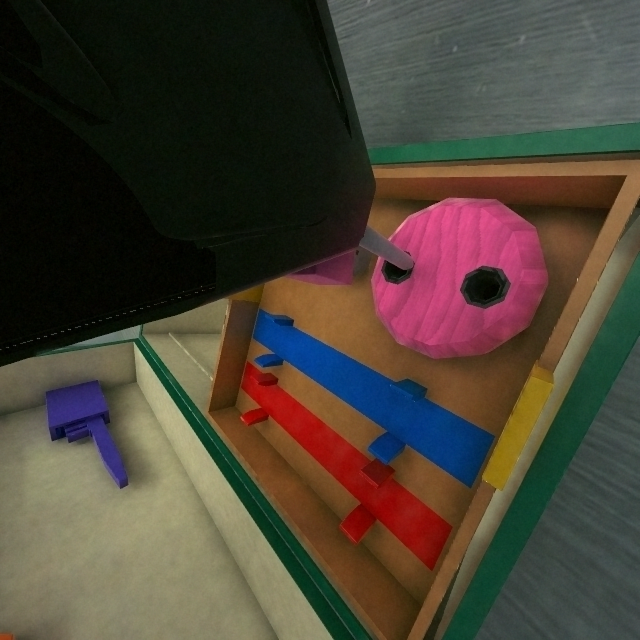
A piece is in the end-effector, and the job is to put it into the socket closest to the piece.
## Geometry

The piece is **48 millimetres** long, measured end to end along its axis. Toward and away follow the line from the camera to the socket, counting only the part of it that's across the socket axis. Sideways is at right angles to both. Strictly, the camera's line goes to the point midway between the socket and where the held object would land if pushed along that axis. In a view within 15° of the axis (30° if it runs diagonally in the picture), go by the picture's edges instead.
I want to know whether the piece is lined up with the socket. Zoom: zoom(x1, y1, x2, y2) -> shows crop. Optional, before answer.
zoom(310, 190, 440, 320)
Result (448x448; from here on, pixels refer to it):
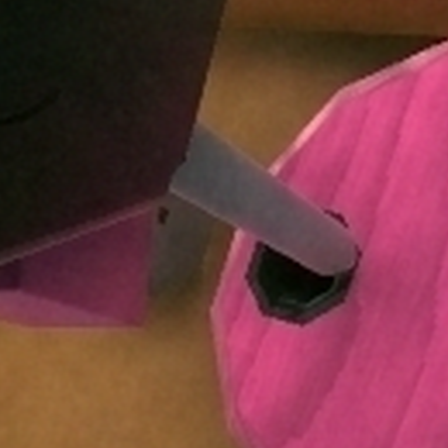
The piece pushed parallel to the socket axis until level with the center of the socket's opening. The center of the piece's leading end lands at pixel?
(354, 263)
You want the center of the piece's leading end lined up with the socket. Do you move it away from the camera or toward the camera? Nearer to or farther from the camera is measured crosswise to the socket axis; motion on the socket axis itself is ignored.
Away
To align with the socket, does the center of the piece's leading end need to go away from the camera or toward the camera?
Away
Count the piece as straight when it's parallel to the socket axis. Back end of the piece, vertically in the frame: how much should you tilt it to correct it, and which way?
2°, down
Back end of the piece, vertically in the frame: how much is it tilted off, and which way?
2°, up
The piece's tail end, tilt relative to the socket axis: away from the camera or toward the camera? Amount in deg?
4 degrees toward
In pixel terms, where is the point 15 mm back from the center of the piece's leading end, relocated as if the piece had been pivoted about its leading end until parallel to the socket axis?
(262, 219)
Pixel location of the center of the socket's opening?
(300, 265)
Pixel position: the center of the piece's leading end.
(346, 260)
